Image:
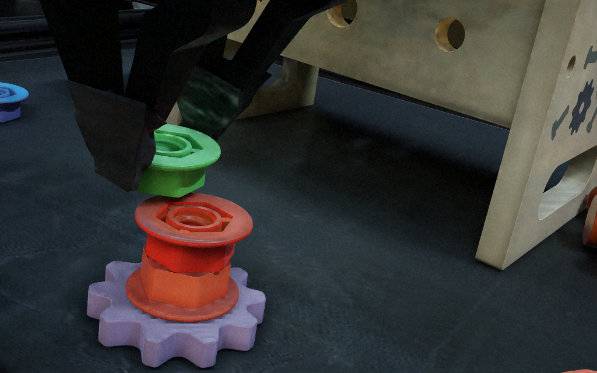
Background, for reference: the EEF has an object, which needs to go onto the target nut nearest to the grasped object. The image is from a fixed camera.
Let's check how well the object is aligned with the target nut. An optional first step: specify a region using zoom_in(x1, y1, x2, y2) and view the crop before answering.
zoom_in(0, 0, 350, 350)
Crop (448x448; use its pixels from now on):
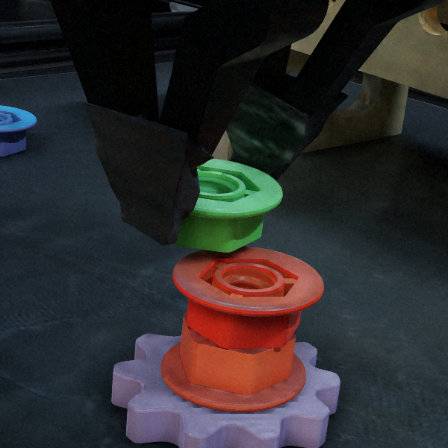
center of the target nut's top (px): (249, 274)
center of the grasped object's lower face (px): (207, 229)
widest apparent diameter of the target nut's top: 152 px
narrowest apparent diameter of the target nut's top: 62 px
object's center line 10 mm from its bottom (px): (210, 192)
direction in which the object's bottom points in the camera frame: [-0.17, 0.90, 0.40]
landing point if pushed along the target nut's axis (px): (206, 238)
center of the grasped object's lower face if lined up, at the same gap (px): (250, 264)

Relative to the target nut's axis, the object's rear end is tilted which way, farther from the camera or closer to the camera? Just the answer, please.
closer

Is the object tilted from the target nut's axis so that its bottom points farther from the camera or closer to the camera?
farther

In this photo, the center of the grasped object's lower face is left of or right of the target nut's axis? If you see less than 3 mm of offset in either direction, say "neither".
left

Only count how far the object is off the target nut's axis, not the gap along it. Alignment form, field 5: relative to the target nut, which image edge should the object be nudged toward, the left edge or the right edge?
Right edge

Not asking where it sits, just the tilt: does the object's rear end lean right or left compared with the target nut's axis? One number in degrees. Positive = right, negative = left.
0

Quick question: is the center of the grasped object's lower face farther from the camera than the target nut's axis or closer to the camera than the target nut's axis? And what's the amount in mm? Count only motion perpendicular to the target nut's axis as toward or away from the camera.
farther, 18.7 mm

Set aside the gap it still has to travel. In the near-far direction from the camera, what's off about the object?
It's too far from the camera.
